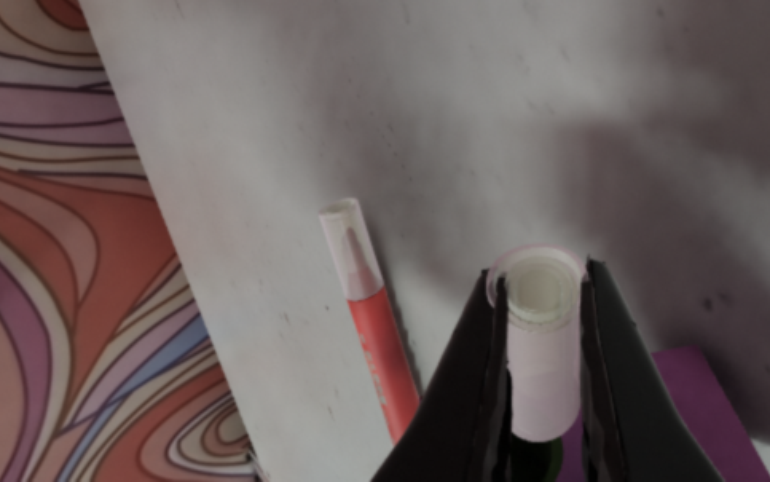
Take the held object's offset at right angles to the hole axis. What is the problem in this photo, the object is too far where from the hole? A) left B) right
B

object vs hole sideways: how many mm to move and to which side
6.1 mm, left

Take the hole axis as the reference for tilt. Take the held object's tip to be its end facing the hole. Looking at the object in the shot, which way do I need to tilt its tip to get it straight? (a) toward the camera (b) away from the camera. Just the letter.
a

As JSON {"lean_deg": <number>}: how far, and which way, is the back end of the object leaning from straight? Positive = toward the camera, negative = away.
{"lean_deg": 14}

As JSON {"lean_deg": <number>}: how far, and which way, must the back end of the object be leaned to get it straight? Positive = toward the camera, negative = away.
{"lean_deg": -14}

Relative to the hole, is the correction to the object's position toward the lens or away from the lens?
Toward the lens

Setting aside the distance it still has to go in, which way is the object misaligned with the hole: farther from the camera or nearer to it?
Farther

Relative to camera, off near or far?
Far
